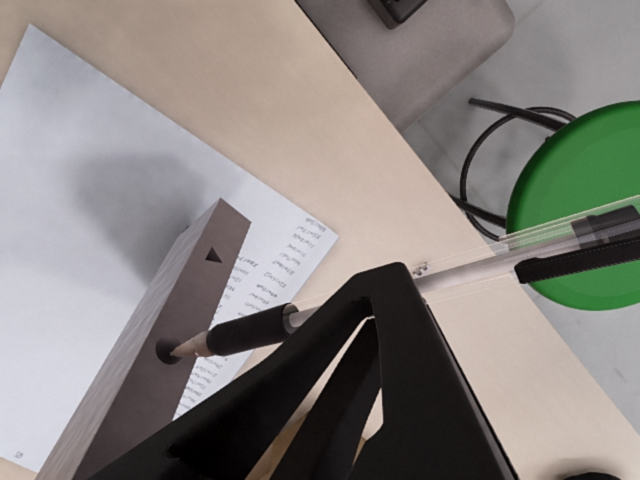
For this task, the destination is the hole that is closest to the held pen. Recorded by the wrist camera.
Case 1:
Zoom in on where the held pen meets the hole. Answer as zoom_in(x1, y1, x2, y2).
zoom_in(100, 290, 240, 430)
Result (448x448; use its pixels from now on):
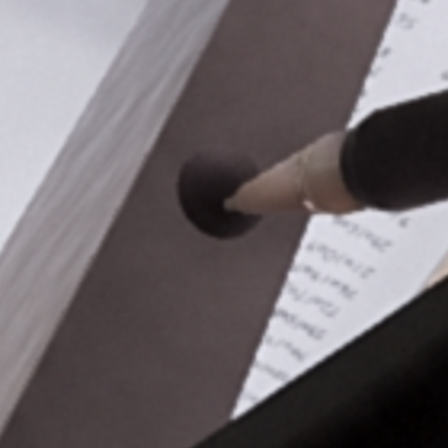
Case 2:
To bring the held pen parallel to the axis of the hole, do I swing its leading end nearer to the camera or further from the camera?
further
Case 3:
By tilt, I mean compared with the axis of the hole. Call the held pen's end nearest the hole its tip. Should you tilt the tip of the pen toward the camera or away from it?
away
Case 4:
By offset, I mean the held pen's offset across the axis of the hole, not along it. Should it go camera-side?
No.
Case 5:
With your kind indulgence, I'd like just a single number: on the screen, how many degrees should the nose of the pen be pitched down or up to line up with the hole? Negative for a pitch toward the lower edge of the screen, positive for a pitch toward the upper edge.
-13°
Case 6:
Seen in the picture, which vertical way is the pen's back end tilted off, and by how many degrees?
Down, 13°
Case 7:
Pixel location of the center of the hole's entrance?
(223, 191)
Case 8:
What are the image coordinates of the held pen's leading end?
(226, 205)
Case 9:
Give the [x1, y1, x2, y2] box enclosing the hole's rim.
[176, 145, 267, 239]
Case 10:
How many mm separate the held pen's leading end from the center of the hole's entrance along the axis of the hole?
10 mm
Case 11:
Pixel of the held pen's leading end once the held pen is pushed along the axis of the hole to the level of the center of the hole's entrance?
(180, 235)
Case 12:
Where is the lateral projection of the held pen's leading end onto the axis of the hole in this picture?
(268, 160)
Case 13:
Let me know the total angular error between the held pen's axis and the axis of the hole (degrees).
13°
